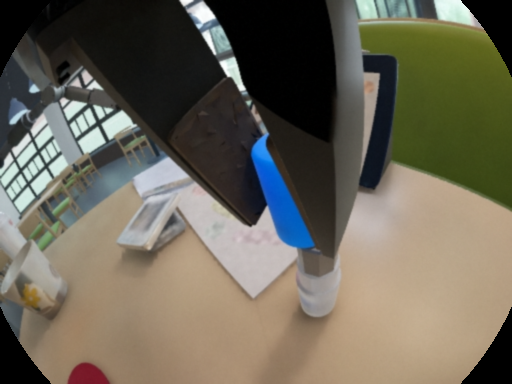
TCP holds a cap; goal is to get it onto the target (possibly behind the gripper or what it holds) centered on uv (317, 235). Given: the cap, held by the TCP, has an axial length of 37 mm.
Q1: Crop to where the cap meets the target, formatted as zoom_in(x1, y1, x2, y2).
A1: zoom_in(250, 200, 360, 310)
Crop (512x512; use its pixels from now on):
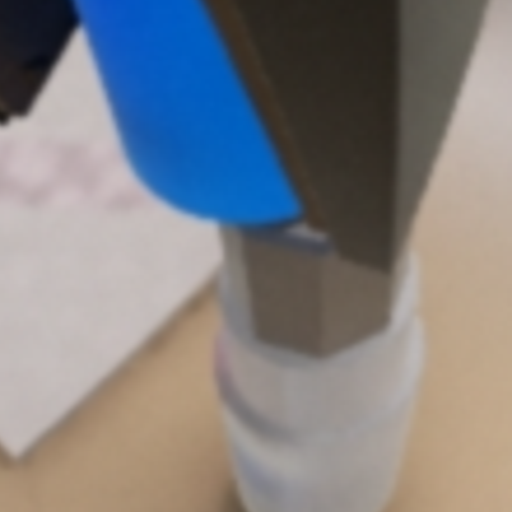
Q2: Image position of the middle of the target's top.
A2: (315, 166)
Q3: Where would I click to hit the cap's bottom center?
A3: (253, 108)
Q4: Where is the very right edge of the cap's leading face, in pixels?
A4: (388, 92)
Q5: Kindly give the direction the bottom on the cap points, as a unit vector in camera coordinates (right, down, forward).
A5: [0.26, 0.73, 0.63]
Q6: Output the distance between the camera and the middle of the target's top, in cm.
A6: 8.1 cm
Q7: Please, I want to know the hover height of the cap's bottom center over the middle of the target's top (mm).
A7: 5.0
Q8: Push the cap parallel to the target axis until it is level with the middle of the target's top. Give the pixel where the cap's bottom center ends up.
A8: (257, 144)
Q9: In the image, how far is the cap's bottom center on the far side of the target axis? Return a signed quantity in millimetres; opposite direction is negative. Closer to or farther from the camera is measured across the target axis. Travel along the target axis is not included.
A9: +3.2
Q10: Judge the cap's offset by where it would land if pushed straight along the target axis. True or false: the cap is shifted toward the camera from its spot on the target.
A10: False
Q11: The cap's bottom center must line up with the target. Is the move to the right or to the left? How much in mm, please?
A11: 5.1 mm right
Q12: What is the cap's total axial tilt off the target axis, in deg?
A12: 4
